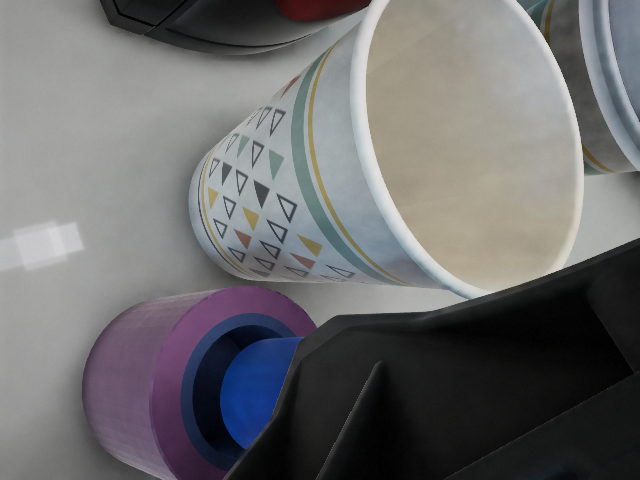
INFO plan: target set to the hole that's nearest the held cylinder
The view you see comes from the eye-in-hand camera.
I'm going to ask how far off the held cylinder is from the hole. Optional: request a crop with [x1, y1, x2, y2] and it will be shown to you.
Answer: [170, 240, 410, 480]
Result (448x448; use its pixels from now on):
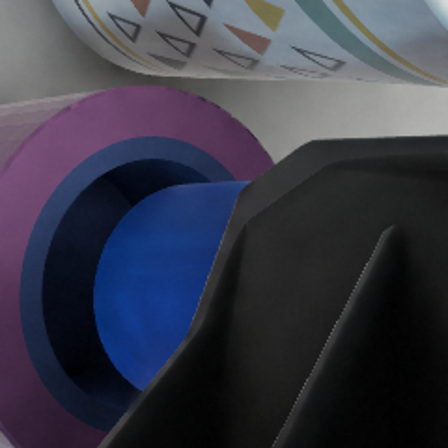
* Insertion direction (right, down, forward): [-0.61, 0.13, 0.78]
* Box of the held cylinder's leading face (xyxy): [92, 184, 273, 399]

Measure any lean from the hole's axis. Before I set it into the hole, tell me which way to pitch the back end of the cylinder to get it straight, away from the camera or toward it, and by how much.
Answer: Away from the camera by 3°

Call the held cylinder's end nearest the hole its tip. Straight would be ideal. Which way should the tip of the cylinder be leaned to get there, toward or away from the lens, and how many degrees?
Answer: Toward the lens, 3°

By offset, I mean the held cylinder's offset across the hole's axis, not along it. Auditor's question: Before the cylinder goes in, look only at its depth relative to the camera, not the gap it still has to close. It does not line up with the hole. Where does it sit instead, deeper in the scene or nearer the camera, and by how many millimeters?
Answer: Deeper in the scene, 2 mm

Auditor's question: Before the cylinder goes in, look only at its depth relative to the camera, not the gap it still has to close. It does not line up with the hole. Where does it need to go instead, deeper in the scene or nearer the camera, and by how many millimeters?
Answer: Nearer the camera, 2 mm
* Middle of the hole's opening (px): (152, 282)
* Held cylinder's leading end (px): (187, 289)
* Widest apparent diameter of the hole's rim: 253 px
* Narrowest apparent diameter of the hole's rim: 206 px
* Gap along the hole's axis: 7 mm
